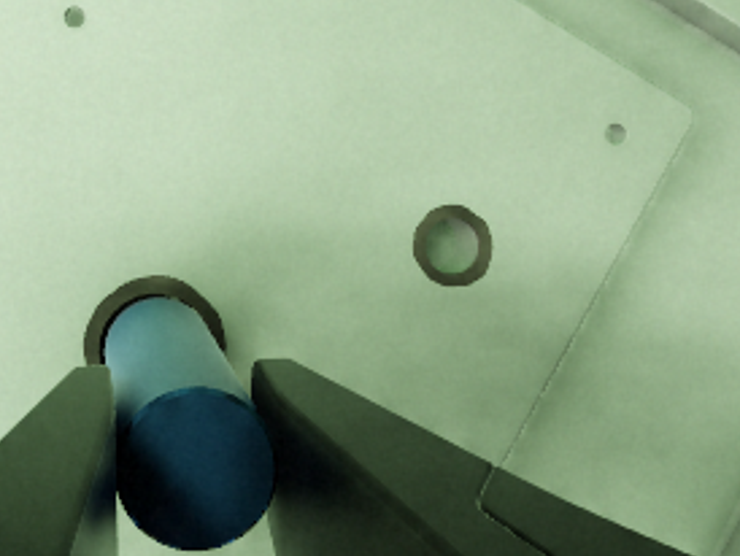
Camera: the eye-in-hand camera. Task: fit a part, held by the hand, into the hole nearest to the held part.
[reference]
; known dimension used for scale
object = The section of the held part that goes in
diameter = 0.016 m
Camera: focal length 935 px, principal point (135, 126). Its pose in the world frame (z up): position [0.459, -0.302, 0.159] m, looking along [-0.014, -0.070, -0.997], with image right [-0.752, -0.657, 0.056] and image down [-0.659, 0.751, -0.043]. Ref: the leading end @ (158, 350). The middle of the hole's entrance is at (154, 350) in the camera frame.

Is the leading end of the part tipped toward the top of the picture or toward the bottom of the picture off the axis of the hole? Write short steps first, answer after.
Leading end at (158, 350)
30 mm back along its center line: (177, 409)
If it were straight, that would be at (179, 400)
The difference has a component of 9.0 px toward the bottom of the picture
At about 8.64 px/mm, that's 9.0 / 8.64 = 1.0 mm
Its tail end leans asin(1.0 / 30) = 2° that way, so its leading end points toward the top of the picture
=> up
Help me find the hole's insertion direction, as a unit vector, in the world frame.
[0.00, 0.00, -1.00]
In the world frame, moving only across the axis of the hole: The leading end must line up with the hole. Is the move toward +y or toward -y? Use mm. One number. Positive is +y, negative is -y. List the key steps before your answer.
Move to the right ≈ -0.3 mm, along [-0.75, -0.66, 0.00]
Move toward the bottom of the picture ≈ 0.5 mm, along [-0.66, 0.75, 0.00]
y: -0.3 × -0.66 + 0.5 × 0.75 = 0.6 mm
=> +0.6
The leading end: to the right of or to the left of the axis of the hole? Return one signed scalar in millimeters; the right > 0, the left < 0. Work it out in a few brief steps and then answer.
Leading end at (158, 350), hole at (154, 350)
Gap along the axis ≈ 3.1 mm
Pushed straight in, it lands at (156, 346)
Its miss has a component of 2.0 px to the right
Scale that way ≈ 6.54 px/mm
Offset = 2.0 / 6.54 = 0.3 mm
=> +0.3
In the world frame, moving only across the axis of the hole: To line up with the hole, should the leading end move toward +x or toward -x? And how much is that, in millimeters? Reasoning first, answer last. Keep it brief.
Move to the right ≈ -0.3 mm, along [-0.75, -0.66, 0.00]
Move toward the bottom of the picture ≈ 0.5 mm, along [-0.66, 0.75, 0.00]
x: -0.3 × -0.75 + 0.5 × -0.66 = -0.1 mm
=> 0.1 mm -x
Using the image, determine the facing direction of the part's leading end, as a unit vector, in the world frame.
[0.02, -0.03, -1.00]
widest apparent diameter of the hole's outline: 114 px
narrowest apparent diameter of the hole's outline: 111 px
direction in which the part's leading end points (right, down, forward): [-0.05, 0.01, 1.00]
